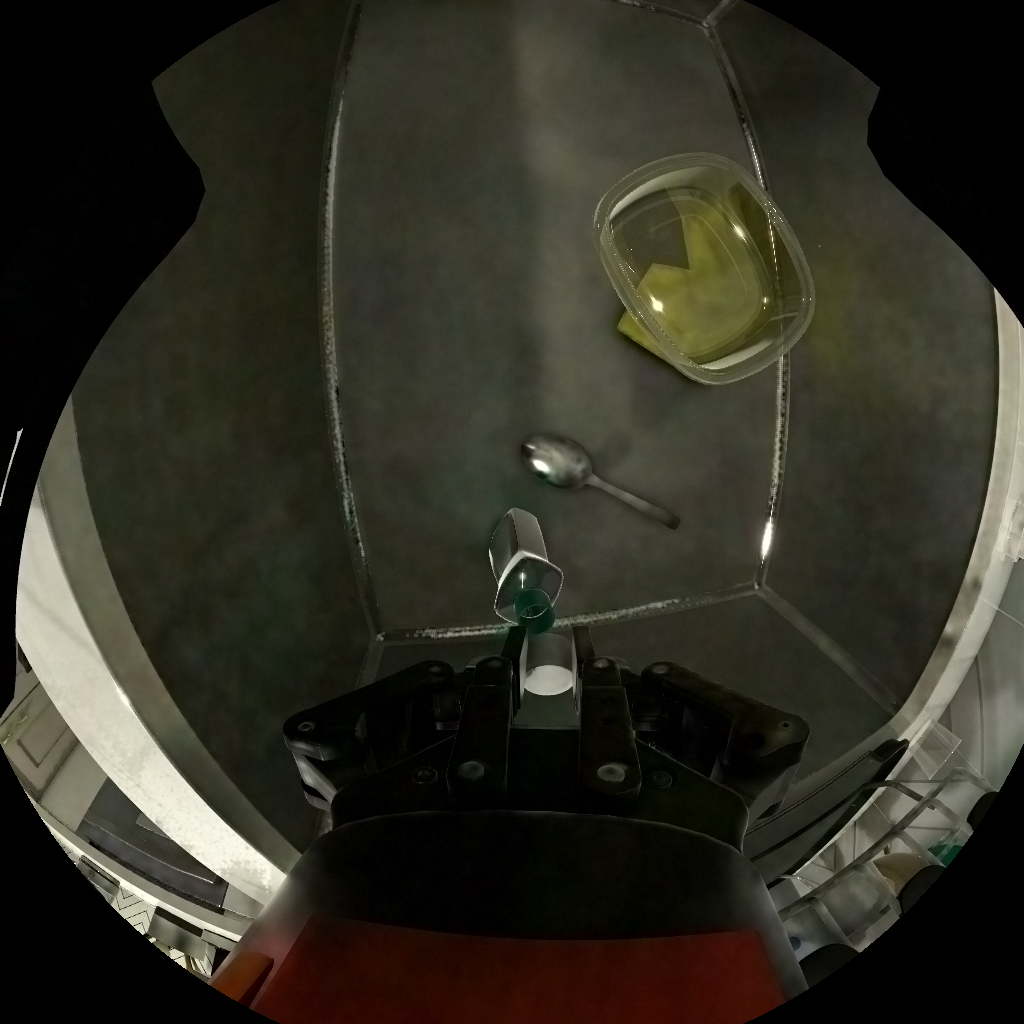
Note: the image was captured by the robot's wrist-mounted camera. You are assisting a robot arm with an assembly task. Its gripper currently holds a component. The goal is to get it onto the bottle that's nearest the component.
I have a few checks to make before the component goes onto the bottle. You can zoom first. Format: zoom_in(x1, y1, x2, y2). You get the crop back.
zoom_in(450, 550, 600, 700)
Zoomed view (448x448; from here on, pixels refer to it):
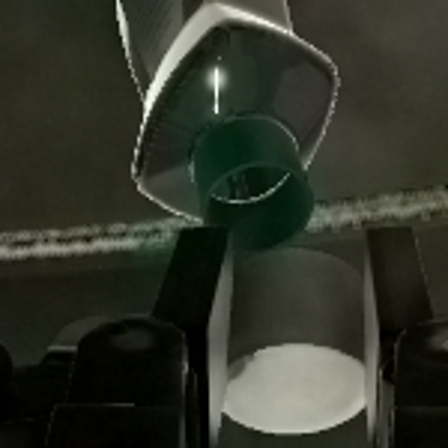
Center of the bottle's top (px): [257, 209]
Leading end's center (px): [290, 298]
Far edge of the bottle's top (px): [270, 252]
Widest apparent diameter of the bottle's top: 113 px
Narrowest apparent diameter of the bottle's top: 90 px
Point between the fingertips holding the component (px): [294, 299]
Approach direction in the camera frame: [-0.11, -0.31, 0.94]
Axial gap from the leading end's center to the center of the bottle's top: 31.4 mm
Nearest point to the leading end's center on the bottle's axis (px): [289, 320]
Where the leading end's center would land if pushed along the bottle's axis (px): [258, 188]

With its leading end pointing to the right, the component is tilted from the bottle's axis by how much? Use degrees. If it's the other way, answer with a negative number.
11

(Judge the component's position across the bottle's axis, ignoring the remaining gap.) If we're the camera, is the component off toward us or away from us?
toward us

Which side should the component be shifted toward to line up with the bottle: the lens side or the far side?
the far side

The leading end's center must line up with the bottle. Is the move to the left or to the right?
Left

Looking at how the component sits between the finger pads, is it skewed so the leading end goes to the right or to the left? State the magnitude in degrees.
Left, 2°

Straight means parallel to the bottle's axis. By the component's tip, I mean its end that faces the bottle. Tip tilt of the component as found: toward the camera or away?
As found, the tip is tilted 9° toward the camera.
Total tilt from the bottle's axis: 14°
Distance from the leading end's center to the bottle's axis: 4.4 mm
